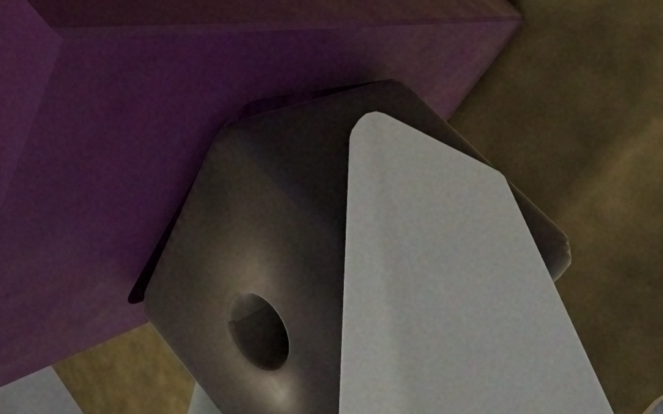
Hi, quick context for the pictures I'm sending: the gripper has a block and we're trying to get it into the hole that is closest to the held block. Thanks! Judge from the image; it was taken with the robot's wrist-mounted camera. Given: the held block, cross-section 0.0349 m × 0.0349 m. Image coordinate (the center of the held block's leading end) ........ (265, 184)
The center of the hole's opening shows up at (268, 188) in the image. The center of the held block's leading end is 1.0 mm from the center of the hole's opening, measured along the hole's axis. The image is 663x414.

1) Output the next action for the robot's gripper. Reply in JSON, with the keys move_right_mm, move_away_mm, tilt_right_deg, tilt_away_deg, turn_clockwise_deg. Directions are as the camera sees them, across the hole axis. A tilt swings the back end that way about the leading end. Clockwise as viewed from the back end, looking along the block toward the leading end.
{"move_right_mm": 0.0, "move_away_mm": 4.4, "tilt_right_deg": 0, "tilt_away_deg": 1, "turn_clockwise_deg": 6}
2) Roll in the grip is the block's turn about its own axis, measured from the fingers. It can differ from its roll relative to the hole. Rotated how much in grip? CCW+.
+5°
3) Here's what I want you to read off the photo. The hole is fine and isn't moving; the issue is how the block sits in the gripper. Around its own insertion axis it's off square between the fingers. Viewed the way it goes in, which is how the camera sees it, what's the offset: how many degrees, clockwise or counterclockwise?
5 degrees counterclockwise
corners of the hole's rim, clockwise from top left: (236, 102), (404, 77), (288, 241), (120, 310)
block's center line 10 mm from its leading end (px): (313, 237)
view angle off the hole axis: 69°
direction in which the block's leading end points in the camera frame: [-0.66, -0.69, 0.30]
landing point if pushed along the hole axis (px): (260, 179)
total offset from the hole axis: 0.4 cm
